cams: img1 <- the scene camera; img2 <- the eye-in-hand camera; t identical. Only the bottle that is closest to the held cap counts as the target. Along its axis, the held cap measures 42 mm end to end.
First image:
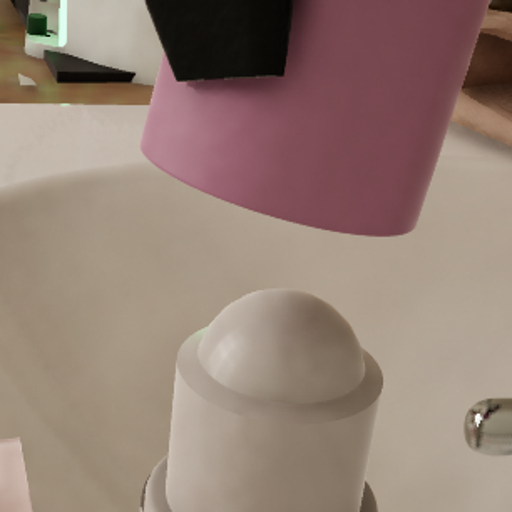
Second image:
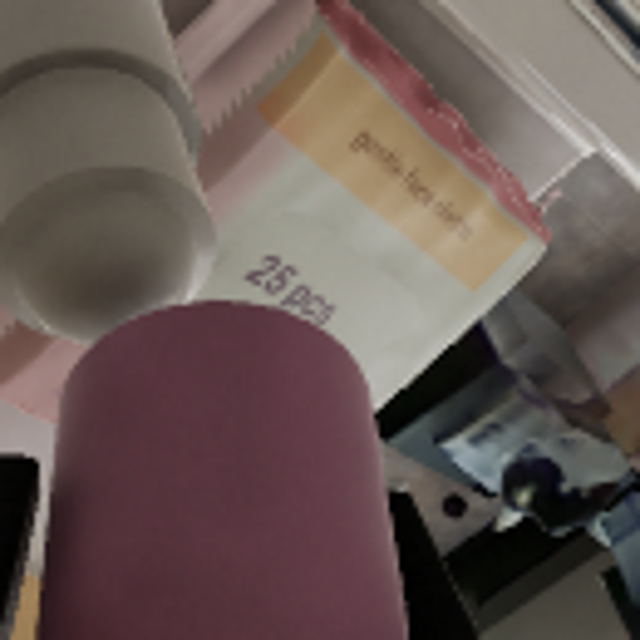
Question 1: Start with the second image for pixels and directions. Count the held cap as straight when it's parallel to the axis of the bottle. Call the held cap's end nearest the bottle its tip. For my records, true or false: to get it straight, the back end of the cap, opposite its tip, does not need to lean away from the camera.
False

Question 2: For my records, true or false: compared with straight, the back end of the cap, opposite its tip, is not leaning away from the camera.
True

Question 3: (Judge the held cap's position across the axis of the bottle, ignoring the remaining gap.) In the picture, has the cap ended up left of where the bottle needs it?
No

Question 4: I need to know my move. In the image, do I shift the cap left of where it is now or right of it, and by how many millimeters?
Left of it, 7.8 mm

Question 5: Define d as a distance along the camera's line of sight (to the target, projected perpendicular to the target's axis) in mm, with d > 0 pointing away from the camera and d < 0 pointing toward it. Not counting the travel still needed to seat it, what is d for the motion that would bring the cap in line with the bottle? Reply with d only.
-1.4

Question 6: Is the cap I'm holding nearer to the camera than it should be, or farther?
It's farther than it should be.

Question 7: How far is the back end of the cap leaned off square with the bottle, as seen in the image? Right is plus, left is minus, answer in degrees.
-11°

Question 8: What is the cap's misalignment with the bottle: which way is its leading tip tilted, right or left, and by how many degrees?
Right, 11 degrees
